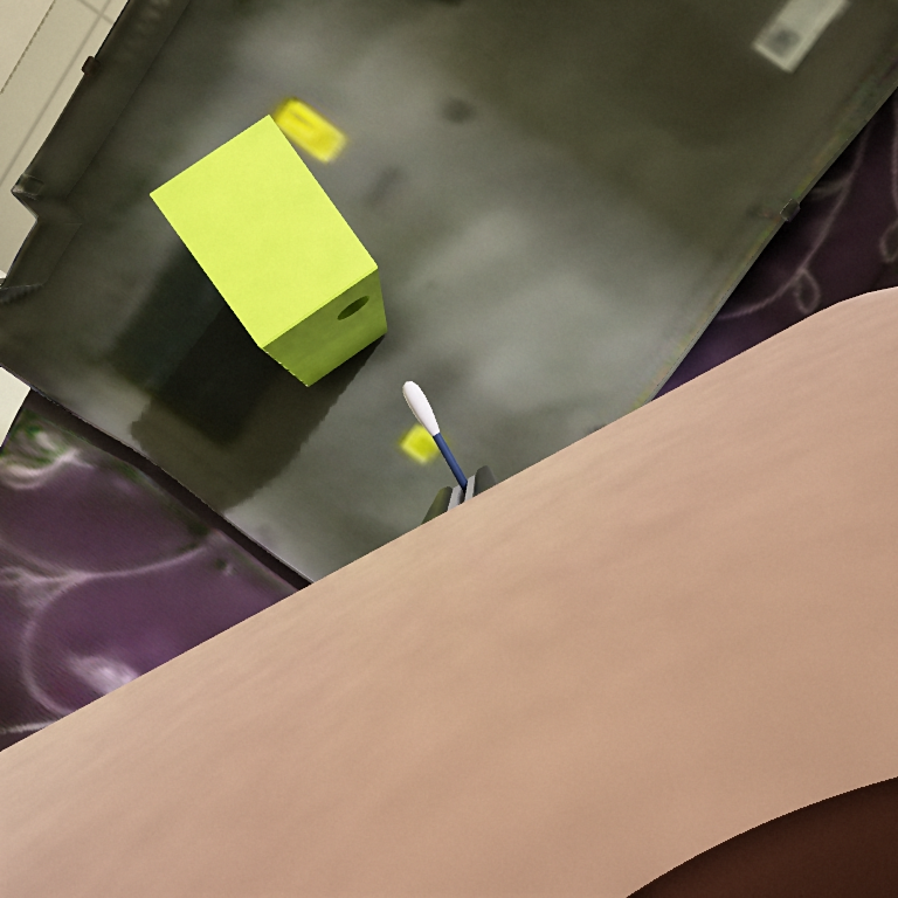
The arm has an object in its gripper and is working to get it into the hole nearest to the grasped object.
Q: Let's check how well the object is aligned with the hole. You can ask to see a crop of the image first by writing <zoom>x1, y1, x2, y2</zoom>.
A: <zoom>290, 180, 570, 460</zoom>
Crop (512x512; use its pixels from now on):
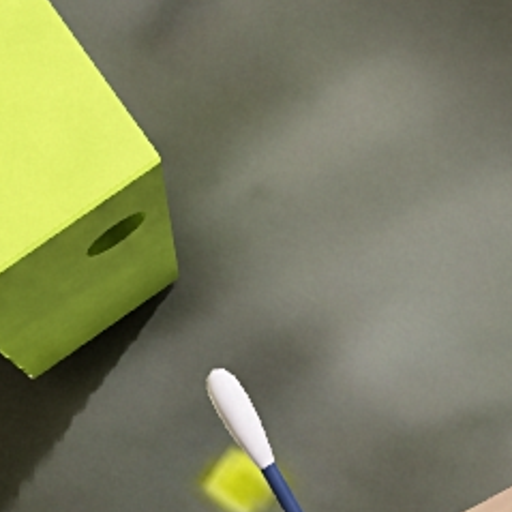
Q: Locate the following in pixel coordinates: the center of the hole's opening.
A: (116, 234)
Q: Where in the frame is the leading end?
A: (212, 370)
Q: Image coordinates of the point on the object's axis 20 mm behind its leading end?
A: (284, 496)
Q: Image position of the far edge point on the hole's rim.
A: (121, 241)
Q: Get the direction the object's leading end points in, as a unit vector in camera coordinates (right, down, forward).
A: [-0.49, -0.87, -0.11]
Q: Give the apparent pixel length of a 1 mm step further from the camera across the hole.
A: 1.7
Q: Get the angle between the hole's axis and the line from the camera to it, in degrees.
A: 77 degrees
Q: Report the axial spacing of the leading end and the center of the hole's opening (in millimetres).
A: 23.3 mm
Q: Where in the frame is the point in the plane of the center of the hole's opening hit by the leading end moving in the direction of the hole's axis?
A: (113, 231)
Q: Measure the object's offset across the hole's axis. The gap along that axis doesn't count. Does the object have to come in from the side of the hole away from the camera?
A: No
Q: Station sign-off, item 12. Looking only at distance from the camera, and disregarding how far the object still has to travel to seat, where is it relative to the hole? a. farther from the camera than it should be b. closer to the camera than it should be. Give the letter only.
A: b
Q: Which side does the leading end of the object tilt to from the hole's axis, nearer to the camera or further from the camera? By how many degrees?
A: nearer, 6 degrees
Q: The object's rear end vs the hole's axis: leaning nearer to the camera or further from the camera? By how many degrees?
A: further, 6 degrees
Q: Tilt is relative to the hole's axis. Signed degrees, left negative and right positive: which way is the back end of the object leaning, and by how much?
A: -6°
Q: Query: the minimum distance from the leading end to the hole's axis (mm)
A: 2.5 mm
